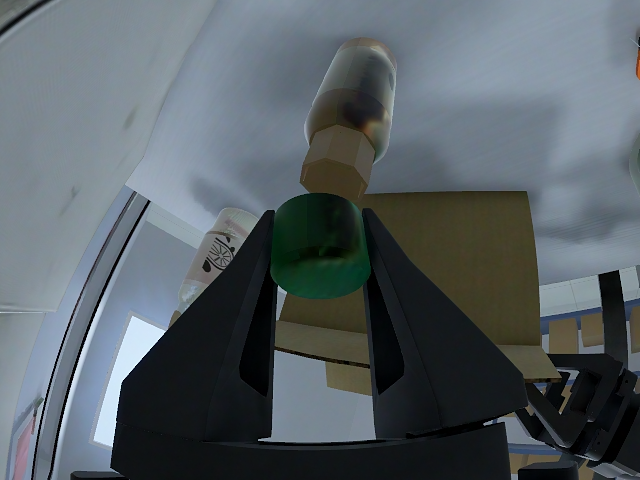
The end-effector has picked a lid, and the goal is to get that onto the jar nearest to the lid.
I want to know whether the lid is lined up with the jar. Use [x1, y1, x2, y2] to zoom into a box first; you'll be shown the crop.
[230, 130, 420, 320]
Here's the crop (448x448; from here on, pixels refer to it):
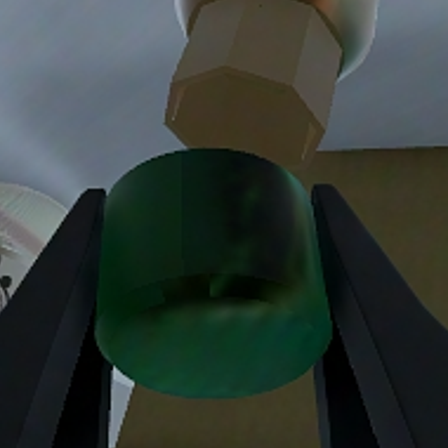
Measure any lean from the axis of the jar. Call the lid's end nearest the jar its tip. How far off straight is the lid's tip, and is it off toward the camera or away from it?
11°, away from the camera
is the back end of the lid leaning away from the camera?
no
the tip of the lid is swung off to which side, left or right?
left
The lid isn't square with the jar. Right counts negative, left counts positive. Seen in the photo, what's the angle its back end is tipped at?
-14°
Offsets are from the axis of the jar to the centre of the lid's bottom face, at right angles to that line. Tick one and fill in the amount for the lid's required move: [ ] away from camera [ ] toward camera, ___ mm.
Toward camera, 4.1 mm
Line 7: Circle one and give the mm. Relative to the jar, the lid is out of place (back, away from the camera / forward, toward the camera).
Back, away from the camera, 4.1 mm
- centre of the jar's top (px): (241, 127)
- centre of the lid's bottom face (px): (208, 221)
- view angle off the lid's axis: 50 deg
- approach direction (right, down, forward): [0.25, -0.85, 0.46]
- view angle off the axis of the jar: 52 deg
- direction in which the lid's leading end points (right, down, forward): [-0.02, -0.80, 0.60]
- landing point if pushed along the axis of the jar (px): (232, 141)
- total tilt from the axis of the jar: 18 deg
